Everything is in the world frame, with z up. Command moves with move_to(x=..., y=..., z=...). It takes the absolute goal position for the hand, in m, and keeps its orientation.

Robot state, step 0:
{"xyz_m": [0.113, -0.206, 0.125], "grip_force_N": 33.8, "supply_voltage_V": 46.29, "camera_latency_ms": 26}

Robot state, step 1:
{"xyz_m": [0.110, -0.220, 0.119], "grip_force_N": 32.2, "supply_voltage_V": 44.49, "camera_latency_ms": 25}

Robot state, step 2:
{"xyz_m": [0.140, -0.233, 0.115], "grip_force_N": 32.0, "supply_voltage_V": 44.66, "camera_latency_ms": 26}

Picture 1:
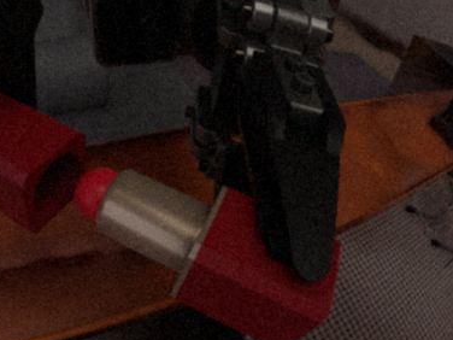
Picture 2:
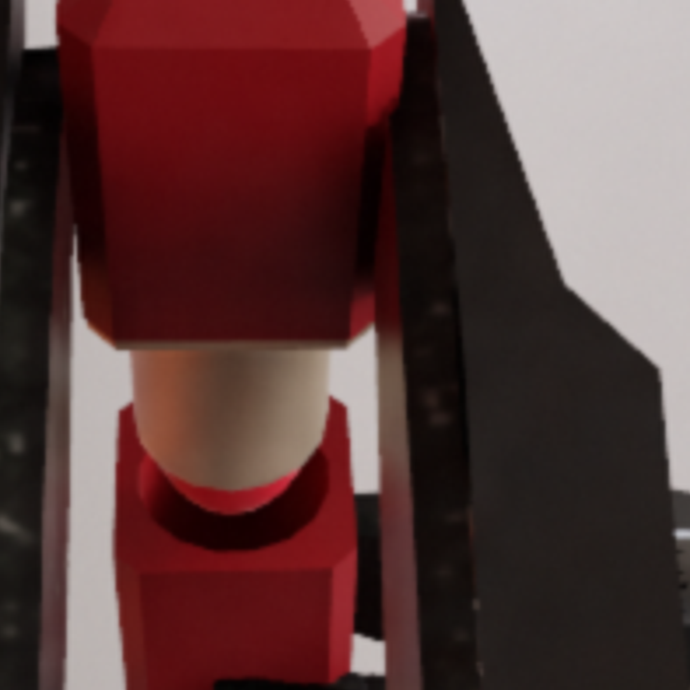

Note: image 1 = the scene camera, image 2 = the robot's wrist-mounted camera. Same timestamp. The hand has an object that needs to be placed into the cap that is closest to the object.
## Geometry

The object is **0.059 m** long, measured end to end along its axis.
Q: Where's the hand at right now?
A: [0.140, -0.233, 0.115]

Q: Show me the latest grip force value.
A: 32.0 N
